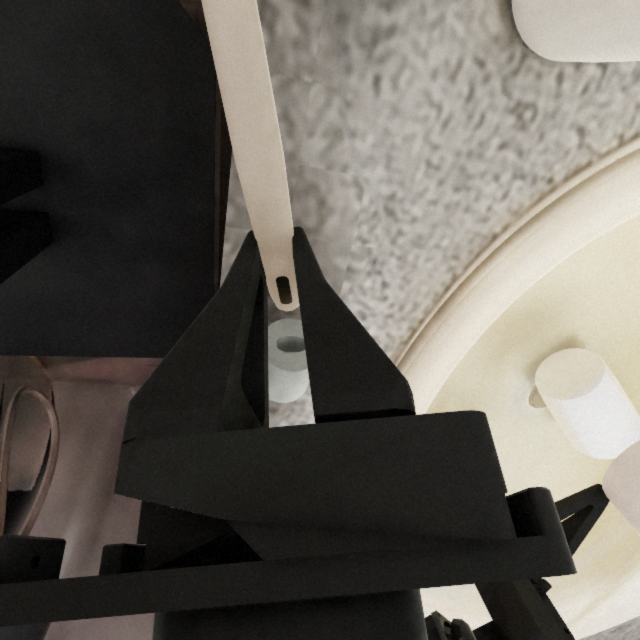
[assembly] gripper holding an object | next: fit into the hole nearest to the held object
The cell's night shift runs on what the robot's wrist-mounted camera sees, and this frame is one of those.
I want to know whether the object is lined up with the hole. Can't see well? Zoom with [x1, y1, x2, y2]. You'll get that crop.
[190, 230, 340, 380]
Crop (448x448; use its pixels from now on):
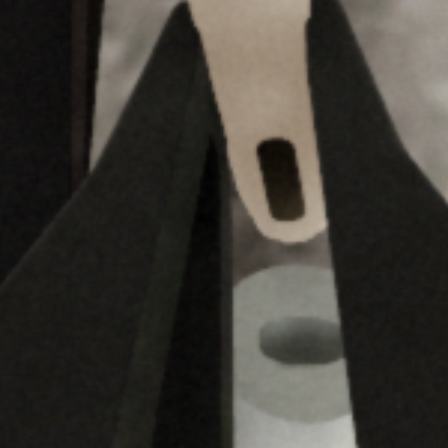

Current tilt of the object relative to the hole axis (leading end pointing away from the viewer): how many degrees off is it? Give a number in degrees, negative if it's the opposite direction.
4

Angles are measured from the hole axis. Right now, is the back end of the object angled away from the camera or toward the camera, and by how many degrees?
Toward the camera, 4 degrees

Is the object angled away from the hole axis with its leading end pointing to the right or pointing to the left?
Right

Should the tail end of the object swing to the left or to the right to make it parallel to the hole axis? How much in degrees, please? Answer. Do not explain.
Right, 13 degrees

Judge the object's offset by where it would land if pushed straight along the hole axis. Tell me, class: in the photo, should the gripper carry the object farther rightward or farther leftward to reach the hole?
It should carry it farther rightward.

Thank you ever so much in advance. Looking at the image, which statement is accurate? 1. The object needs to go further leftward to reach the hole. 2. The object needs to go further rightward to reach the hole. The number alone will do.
2

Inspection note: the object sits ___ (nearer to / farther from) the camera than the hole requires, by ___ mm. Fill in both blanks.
Farther from, 1.5 mm

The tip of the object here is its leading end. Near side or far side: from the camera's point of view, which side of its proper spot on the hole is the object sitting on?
Far side

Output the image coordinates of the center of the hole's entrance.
[303, 340]

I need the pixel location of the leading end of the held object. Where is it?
[295, 233]

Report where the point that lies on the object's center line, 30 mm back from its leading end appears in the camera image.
[268, 93]

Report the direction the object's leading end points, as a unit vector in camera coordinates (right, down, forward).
[0.04, 0.51, 0.86]

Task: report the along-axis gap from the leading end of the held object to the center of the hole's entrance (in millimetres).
25.1 mm

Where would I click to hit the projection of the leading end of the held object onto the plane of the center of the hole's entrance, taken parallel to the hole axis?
[273, 324]
